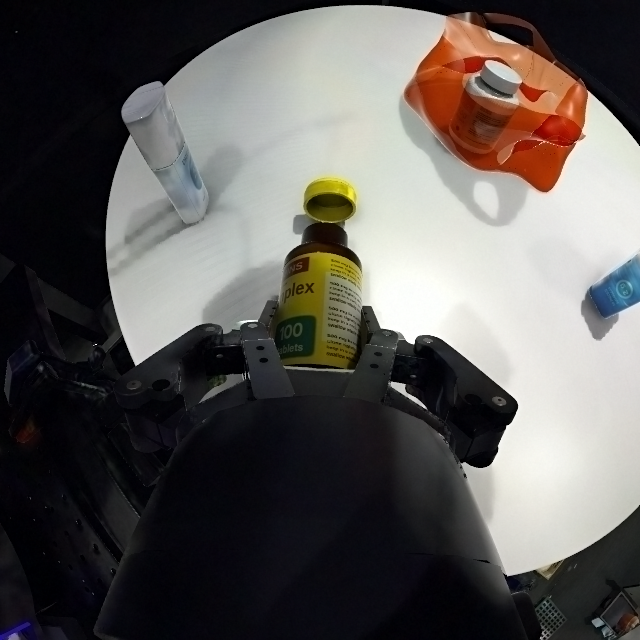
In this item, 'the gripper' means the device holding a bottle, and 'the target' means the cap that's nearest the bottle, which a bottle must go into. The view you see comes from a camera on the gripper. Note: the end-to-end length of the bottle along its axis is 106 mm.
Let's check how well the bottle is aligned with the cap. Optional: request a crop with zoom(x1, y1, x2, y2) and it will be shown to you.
zoom(170, 130, 490, 450)
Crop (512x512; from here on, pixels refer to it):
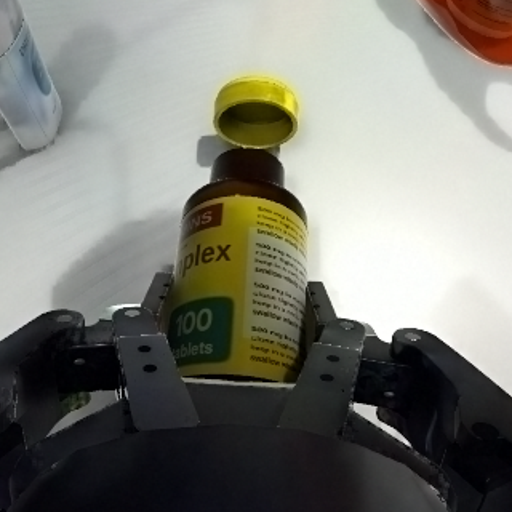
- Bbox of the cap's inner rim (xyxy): [218, 101, 293, 146]
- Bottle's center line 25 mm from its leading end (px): (244, 220)
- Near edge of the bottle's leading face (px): (249, 147)
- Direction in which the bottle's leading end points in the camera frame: [0.06, -0.89, 0.46]
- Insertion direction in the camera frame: [0.06, -0.96, 0.28]
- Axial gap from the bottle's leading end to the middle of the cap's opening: 0.0325 m
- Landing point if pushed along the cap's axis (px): (251, 112)
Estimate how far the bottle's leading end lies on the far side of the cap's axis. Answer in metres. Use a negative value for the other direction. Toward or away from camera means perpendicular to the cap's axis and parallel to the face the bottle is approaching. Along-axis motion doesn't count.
-0.0096
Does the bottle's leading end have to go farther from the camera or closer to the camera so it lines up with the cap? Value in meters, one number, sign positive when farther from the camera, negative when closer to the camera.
0.0096
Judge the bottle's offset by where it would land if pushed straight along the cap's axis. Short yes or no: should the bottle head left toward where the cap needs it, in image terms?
No
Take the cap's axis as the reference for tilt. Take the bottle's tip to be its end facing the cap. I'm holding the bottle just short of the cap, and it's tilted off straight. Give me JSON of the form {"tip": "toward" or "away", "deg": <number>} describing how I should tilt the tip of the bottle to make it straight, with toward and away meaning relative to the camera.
{"tip": "toward", "deg": 11}
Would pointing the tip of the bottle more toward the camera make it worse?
No
